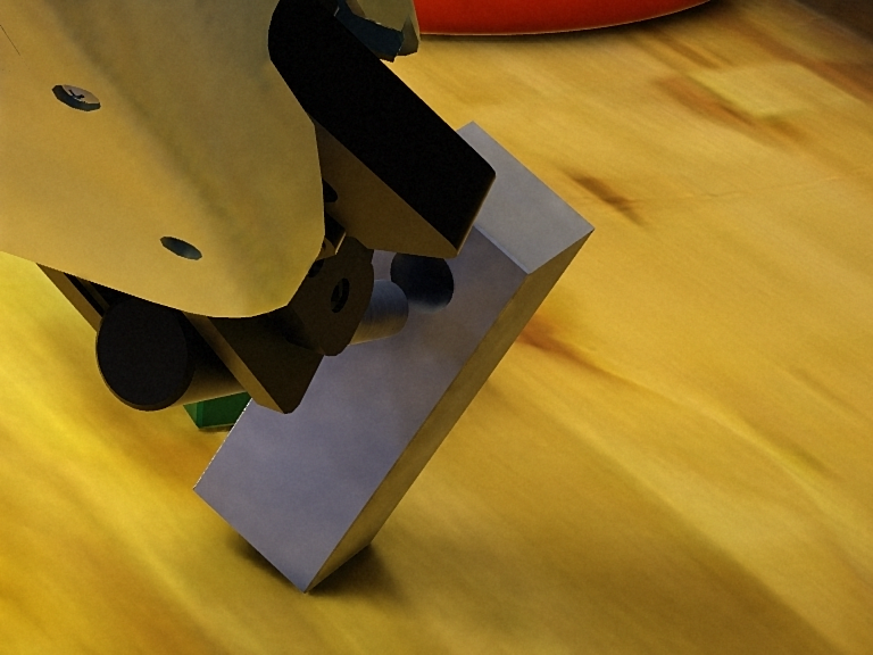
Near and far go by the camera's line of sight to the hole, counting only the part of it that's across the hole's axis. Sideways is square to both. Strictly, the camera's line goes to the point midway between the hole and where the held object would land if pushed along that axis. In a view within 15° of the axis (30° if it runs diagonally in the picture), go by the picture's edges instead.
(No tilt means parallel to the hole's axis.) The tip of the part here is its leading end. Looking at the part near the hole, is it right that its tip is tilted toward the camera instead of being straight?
No
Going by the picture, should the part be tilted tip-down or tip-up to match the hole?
tip-up
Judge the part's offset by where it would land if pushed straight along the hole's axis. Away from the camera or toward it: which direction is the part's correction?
Toward the camera.
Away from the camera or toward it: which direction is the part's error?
Away from the camera.
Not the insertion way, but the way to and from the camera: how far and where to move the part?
3.6 mm closer to the camera
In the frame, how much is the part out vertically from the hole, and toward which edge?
0.8 mm, toward the bottom edge
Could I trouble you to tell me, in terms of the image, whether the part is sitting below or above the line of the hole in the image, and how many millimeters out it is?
Below, 0.8 mm
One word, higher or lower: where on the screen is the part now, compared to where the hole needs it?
lower
